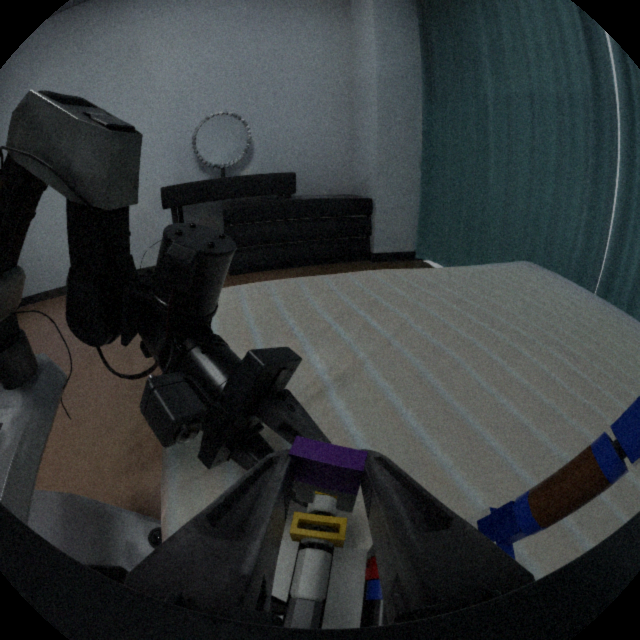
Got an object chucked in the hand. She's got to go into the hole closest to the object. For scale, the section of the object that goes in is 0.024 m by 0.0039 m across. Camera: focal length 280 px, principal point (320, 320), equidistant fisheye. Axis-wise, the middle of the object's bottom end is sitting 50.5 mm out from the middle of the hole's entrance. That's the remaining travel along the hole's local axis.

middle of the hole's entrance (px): (318, 526)
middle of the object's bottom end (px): (324, 505)
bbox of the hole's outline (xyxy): [296, 518, 340, 533]
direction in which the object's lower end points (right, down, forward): [-0.01, 0.88, 0.48]
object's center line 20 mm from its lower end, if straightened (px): (325, 485)
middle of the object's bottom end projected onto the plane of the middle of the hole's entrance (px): (323, 537)
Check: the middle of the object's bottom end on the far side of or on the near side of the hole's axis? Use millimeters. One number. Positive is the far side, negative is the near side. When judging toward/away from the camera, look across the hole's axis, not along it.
-7.2
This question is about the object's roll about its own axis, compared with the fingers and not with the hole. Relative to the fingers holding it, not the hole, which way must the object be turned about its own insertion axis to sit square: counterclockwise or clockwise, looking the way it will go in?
Counterclockwise
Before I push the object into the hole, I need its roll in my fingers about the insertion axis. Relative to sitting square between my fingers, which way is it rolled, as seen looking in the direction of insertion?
Clockwise
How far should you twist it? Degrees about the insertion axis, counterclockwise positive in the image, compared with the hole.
+8
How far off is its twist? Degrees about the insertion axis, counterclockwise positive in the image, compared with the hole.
-8
